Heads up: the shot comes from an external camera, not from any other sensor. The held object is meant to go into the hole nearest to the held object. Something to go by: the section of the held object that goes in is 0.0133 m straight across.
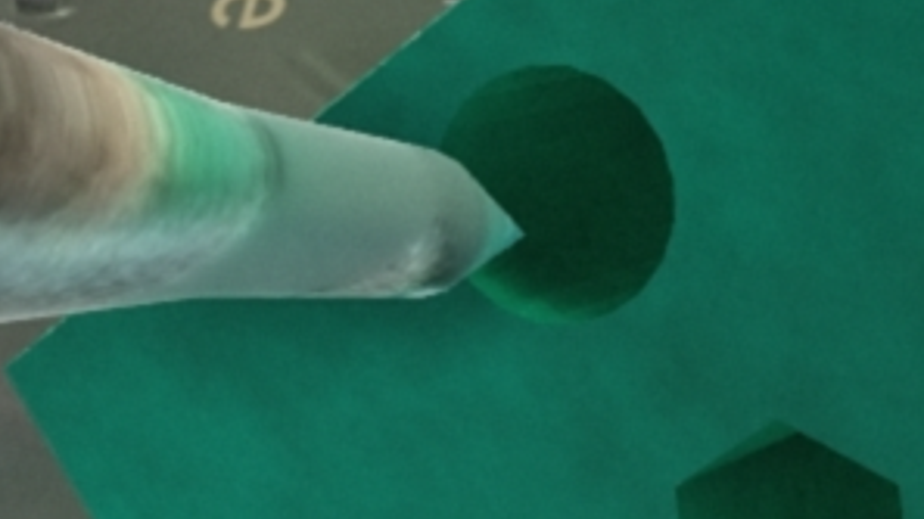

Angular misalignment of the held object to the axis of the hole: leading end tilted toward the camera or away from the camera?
toward
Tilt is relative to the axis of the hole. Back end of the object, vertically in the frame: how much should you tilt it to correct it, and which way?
13°, down
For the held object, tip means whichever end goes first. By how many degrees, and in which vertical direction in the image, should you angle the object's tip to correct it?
13° up
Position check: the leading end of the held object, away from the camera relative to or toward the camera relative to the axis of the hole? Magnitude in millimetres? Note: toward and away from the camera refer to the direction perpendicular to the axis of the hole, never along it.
away, 1 mm
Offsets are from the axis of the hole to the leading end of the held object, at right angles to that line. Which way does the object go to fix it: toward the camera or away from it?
Toward the camera, 1 mm.
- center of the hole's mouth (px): x=551, y=194
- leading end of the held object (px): x=525, y=234
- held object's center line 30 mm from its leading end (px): x=156, y=193
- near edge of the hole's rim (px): x=669, y=162
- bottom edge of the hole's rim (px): x=588, y=322
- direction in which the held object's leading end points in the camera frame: [0.75, 0.12, 0.65]
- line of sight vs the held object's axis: 37 degrees
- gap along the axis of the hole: 3 mm
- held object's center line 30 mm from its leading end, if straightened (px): x=247, y=310
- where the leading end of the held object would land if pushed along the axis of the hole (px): x=548, y=228
